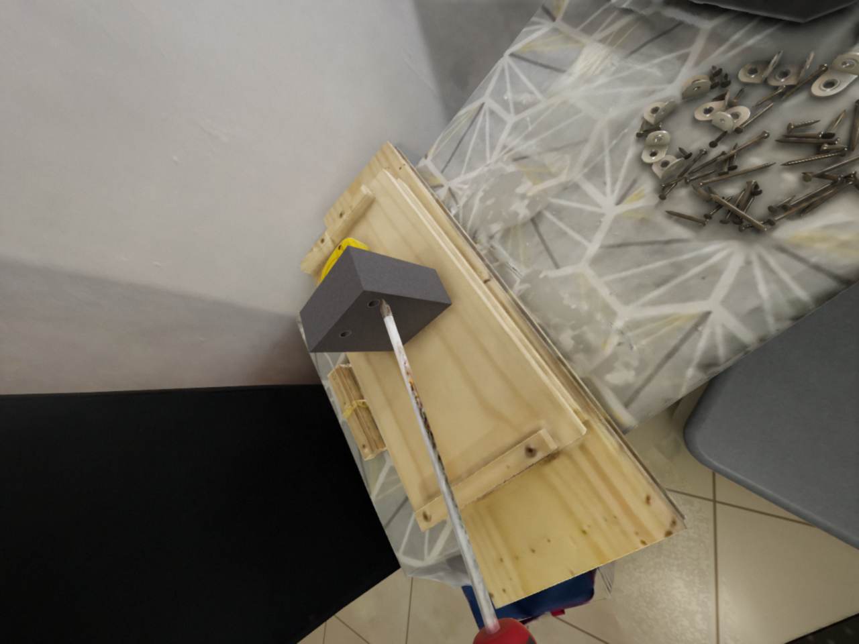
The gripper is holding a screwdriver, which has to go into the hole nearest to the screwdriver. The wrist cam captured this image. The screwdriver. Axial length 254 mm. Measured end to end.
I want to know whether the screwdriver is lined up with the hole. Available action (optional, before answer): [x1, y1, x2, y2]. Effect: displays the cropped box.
[320, 250, 420, 350]
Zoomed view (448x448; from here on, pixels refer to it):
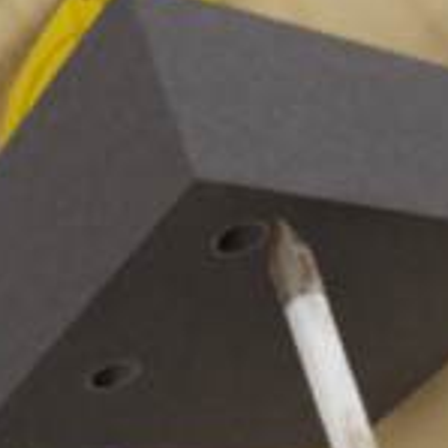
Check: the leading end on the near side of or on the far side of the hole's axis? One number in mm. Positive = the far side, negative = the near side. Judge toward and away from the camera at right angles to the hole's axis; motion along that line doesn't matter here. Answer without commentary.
-8.4
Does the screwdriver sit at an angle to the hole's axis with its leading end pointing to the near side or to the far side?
far side
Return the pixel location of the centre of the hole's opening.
[240, 238]
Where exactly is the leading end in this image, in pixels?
[277, 222]
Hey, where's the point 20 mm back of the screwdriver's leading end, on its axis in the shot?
[324, 352]
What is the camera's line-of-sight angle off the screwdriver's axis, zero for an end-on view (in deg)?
54.5
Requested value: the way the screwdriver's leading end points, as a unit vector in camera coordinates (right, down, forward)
[-0.36, -0.80, 0.47]
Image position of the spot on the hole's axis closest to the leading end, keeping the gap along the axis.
[250, 267]
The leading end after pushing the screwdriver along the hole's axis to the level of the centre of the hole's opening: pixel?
[266, 193]
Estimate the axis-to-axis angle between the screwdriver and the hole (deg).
4.5
